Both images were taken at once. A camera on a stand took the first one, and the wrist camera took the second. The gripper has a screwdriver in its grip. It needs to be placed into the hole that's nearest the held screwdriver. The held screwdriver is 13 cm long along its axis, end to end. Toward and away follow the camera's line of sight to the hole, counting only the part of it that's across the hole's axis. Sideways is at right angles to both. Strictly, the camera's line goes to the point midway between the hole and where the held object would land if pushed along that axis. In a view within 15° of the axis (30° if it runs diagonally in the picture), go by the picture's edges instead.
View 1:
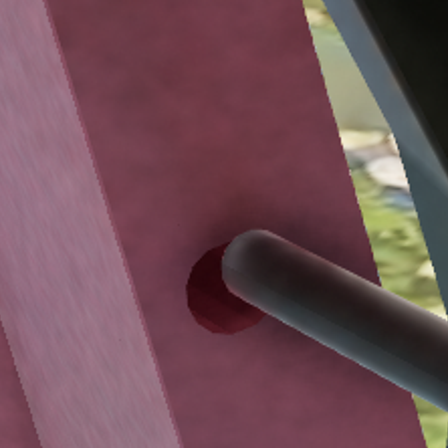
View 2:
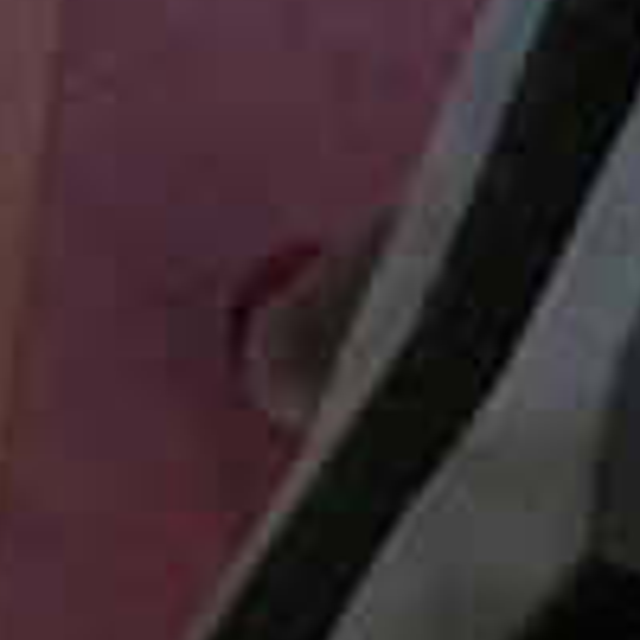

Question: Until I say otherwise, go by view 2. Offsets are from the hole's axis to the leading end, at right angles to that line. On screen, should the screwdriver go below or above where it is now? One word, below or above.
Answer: above

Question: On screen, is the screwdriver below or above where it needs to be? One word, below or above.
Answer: below

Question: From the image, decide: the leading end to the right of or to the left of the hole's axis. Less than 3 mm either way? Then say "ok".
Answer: ok

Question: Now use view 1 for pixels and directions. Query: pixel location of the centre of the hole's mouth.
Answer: [232, 287]

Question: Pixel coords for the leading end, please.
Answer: [247, 260]

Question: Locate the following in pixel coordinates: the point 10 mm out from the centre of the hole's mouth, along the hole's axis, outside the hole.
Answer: [278, 314]

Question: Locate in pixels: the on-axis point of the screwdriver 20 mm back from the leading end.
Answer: [348, 317]

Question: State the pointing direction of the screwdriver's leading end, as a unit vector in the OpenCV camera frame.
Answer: [-0.33, -0.22, 0.92]

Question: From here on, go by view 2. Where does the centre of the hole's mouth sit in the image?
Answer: [321, 332]

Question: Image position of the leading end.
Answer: [299, 370]

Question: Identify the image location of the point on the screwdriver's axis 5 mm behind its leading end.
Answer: [340, 338]

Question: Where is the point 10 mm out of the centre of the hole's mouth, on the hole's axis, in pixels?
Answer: [404, 269]

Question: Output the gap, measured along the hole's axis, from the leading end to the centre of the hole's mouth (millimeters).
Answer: 2

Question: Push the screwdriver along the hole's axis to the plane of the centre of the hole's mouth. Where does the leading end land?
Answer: [284, 381]

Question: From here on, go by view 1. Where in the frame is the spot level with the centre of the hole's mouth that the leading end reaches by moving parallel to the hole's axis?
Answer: [238, 256]

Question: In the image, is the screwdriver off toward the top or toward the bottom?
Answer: Top
